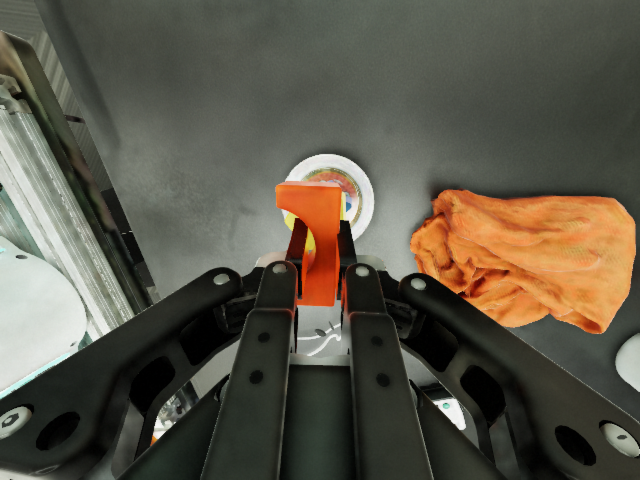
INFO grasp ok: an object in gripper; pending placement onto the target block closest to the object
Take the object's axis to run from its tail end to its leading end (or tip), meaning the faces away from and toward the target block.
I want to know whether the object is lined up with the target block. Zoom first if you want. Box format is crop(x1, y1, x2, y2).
crop(220, 150, 370, 300)
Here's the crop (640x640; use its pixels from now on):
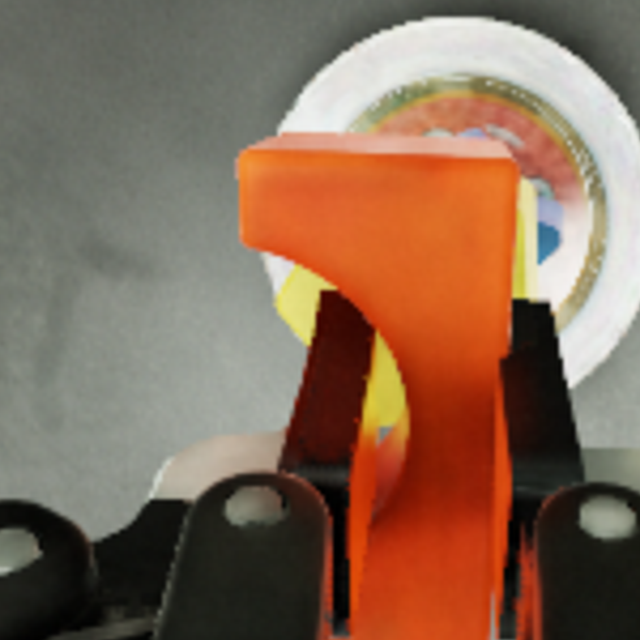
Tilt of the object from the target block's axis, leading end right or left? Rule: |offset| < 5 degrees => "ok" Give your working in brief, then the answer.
Leading end at x=386, y=358
20 mm back along its center line: x=377, y=404
If it were straight, that would be at x=358, y=401
The difference has a component of 18.8 px right
At about 8.23 px/mm, that's 18.8 / 8.23 = 2.3 mm
Its tail end leans asin(2.3 / 20) = 7° that way, so its leading end points left
So: left
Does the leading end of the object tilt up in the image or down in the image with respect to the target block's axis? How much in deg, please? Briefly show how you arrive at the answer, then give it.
Leading end at x=386, y=358
20 mm back along its center line: x=377, y=404
If it were straight, that would be at x=358, y=401
The difference has a component of 2.5 px down in the image
At about 7.96 px/mm, that's 2.5 / 7.96 = 0.3 mm
Its tail end leans asin(0.3 / 20) = 1° that way, so its leading end points up in the image
So: up, 1 degree
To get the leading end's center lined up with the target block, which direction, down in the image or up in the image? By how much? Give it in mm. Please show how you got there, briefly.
Leading end at x=386, y=358, target block at x=407, y=299
Gap along the axis ≈ 14.1 mm
Pushed straight on, it lands at x=401, y=334
Its miss has a component of 35.3 px down in the image
Scale that way ≈ 6.48 px/mm
Offset = 35.3 / 6.48 = 5.4 mm
So: up, 5.4 mm
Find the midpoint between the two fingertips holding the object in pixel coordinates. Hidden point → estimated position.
x=432, y=368
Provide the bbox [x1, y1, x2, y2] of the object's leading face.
[279, 129, 505, 559]
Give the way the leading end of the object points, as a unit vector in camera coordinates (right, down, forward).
[0.02, -0.30, 0.95]
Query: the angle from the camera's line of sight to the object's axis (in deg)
16 degrees
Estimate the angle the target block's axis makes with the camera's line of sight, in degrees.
15 degrees
